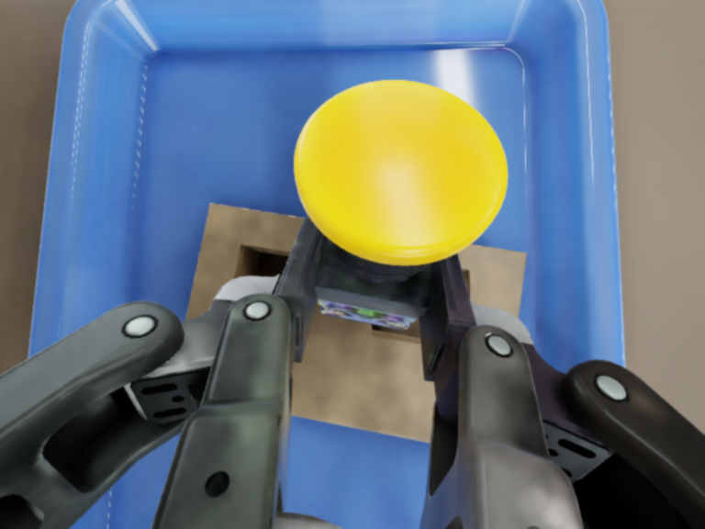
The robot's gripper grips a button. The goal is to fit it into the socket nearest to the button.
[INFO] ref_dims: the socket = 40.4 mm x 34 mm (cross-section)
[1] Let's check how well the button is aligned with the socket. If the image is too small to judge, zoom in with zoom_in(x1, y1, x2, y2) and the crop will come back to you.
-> zoom_in(140, 90, 550, 500)
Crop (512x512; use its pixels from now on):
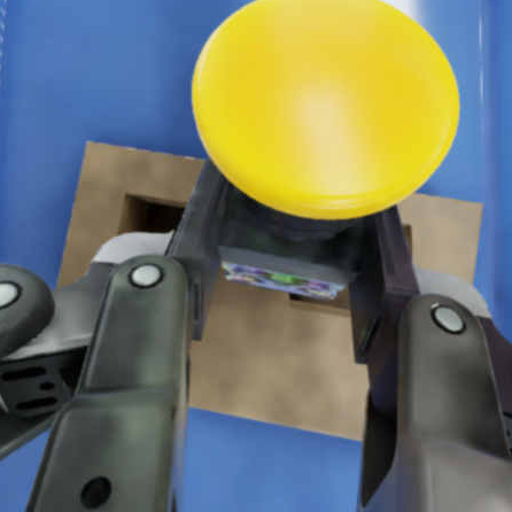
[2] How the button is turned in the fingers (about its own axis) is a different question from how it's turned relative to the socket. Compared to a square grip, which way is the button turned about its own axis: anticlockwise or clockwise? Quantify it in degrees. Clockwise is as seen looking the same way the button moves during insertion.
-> clockwise, 3 degrees
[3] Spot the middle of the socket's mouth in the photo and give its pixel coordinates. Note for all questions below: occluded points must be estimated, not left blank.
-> (350, 266)
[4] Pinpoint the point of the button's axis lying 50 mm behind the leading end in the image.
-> (304, 172)
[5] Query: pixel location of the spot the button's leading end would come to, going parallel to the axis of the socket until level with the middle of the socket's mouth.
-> (286, 248)
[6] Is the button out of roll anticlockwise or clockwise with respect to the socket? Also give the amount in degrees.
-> clockwise, 1 degree
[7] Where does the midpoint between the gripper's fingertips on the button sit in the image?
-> (292, 199)
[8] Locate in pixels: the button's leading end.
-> (286, 247)
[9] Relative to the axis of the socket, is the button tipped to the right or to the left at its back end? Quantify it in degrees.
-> right, 4 degrees
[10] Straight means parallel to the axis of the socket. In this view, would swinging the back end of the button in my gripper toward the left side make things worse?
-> No
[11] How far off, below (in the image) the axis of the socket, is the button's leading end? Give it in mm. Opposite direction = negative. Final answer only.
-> -6
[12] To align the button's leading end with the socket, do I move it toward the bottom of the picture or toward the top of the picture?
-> down
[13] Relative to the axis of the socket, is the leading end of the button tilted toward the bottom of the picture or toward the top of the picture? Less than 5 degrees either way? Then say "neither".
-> down
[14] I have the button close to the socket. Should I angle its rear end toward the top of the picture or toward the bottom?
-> Bottom
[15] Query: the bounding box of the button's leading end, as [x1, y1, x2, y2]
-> [221, 197, 346, 302]
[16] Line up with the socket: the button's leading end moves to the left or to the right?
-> right
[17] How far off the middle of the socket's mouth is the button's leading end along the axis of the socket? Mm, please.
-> Unclear when looking along the axis: roughly 1 to 16 mm. A side view would settle it.
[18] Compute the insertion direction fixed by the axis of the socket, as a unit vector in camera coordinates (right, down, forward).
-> [0.05, 0.09, 0.99]
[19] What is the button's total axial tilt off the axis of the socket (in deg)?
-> 17 degrees
